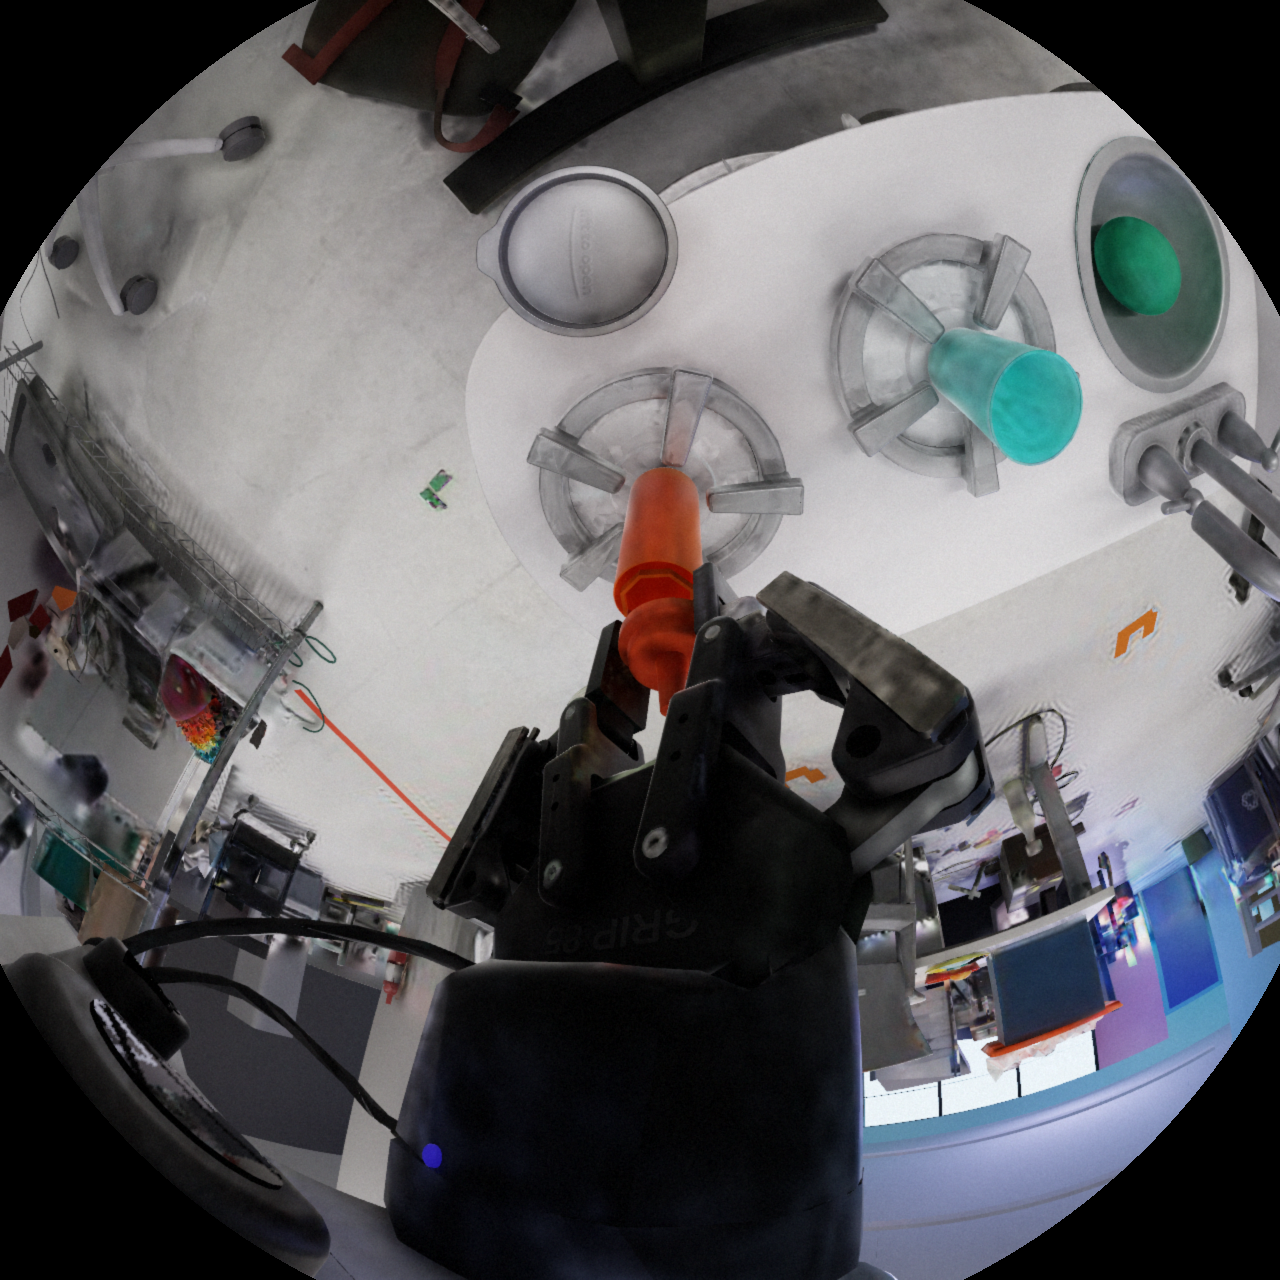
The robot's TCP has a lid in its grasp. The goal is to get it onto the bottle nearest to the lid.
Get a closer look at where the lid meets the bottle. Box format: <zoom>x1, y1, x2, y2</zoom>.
<zoom>480, 530, 780, 830</zoom>
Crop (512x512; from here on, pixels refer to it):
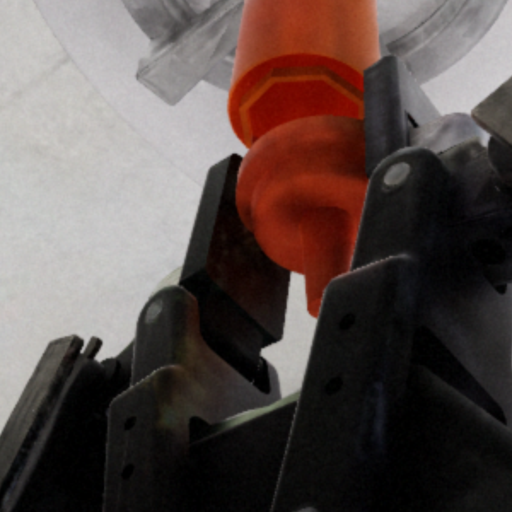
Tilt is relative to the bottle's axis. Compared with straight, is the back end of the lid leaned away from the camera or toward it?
Toward the camera
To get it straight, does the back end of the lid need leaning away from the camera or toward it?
Away from the camera
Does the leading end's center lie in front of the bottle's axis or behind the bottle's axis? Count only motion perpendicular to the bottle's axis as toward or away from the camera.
in front
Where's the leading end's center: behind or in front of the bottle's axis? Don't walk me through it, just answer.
in front
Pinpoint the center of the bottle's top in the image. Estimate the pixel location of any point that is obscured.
(303, 125)
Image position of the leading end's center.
(328, 185)
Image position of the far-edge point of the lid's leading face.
(325, 250)
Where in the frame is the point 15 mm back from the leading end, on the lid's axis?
(327, 240)
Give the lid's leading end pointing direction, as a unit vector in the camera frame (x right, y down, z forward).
[0.06, -0.65, 0.76]
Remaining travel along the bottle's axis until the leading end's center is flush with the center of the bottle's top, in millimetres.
27.0 mm
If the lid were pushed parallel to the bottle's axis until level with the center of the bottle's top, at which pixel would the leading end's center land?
(329, 100)
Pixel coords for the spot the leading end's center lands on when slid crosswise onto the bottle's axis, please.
(299, 211)
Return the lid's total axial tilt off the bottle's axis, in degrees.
3.2
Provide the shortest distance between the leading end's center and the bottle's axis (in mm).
9.3
